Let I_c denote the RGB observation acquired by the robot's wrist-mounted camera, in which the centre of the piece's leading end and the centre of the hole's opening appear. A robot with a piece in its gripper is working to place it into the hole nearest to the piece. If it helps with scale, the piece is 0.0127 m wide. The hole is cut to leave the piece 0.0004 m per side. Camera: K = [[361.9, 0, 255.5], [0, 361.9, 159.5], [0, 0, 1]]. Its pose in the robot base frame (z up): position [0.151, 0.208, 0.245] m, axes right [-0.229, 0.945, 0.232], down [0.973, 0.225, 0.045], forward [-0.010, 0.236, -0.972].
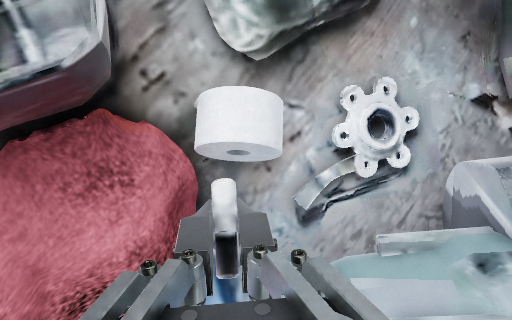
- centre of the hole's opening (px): (238, 152)
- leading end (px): (223, 180)
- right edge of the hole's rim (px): (250, 153)
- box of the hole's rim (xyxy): [226, 149, 250, 155]
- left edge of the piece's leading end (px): (211, 181)
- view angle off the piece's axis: 74°
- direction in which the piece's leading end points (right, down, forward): [-0.07, -0.94, 0.33]
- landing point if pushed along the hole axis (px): (225, 150)
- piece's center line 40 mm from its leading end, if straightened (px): (219, 259)
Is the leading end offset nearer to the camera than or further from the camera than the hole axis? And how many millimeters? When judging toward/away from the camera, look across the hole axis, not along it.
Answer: Hard to tell from this view: somewhere between 5.0 mm nearer and 6.0 mm further. A closer look or another angle would help.
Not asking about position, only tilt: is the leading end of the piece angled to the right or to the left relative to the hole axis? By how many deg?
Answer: left, 6°
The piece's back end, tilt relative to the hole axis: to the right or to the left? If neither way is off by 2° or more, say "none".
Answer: right
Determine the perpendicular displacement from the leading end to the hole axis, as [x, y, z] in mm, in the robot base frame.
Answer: [-0.5, 7.7, -2.4]
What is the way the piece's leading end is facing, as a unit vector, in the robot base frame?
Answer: [-0.90, -0.20, -0.38]
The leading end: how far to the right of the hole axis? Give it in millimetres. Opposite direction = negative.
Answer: -7.1
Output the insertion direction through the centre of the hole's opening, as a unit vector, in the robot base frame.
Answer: [-0.96, -0.14, -0.23]
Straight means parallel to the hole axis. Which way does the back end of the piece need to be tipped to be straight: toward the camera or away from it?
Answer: The back end needs to be tipped away from the camera.
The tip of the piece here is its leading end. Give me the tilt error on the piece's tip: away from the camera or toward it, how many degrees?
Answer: Away from the camera, 8°
